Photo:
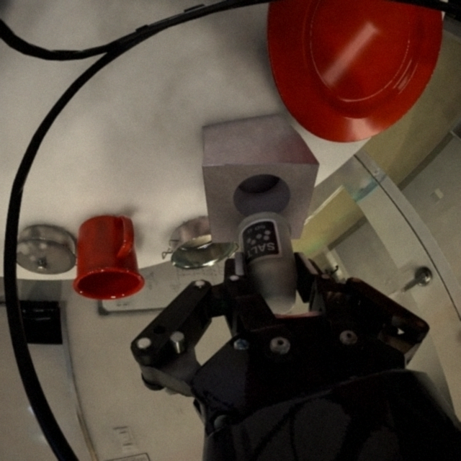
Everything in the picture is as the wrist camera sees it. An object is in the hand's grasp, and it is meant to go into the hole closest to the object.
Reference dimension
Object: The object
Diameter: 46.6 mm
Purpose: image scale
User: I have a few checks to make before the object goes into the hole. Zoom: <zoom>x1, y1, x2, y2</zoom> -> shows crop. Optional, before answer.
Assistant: <zoom>160, 130, 360, 330</zoom>
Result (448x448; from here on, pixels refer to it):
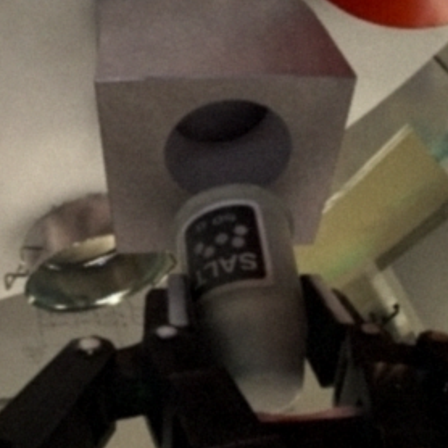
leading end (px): (231, 230)
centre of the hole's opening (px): (228, 153)
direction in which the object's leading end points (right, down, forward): [-0.01, -0.67, 0.74]
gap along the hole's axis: 17 mm
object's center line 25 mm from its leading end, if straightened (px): (240, 283)
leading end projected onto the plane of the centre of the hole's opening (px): (226, 198)
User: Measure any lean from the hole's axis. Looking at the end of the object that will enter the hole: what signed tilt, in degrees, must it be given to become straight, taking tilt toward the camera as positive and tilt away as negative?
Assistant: 5°
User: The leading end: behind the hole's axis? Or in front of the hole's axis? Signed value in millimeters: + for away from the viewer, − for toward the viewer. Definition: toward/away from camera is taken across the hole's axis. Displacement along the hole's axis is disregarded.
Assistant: 23
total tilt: 5°
